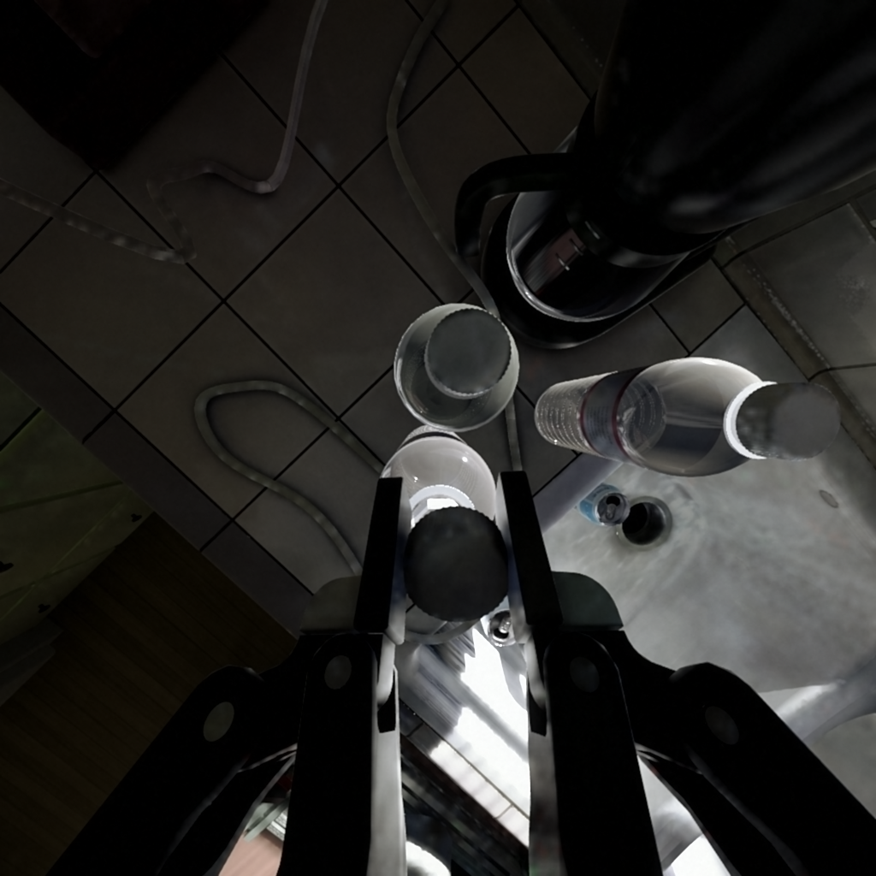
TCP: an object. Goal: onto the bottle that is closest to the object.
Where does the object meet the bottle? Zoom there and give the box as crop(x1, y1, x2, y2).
crop(370, 450, 550, 630)
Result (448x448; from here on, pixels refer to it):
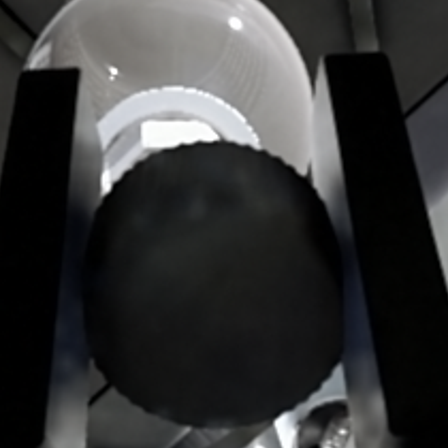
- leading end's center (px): (212,254)
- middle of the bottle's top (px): (174,212)
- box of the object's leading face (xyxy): [87, 137, 339, 364]
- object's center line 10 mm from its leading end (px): (214,309)
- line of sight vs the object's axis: 32.8°
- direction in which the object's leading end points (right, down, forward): [0.03, -0.20, 0.98]
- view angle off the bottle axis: 24.1°
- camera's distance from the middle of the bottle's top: 11.5 cm
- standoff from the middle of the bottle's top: 23 mm
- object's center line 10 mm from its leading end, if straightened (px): (221,300)
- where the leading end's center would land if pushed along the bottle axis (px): (197,181)
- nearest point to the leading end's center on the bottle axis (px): (182,293)
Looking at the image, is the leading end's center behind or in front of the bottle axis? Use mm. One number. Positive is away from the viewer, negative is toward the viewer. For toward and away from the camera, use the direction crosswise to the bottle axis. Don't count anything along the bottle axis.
-4
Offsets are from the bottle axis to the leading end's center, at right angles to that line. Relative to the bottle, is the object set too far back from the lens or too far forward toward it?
Too far forward toward the lens, 4 mm.
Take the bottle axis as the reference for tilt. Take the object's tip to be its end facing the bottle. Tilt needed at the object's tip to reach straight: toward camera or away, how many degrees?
Away, 5.3°
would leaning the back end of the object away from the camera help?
no
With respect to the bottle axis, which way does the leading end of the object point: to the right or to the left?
right
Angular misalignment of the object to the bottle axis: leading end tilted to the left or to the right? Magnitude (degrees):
right, 4.8°
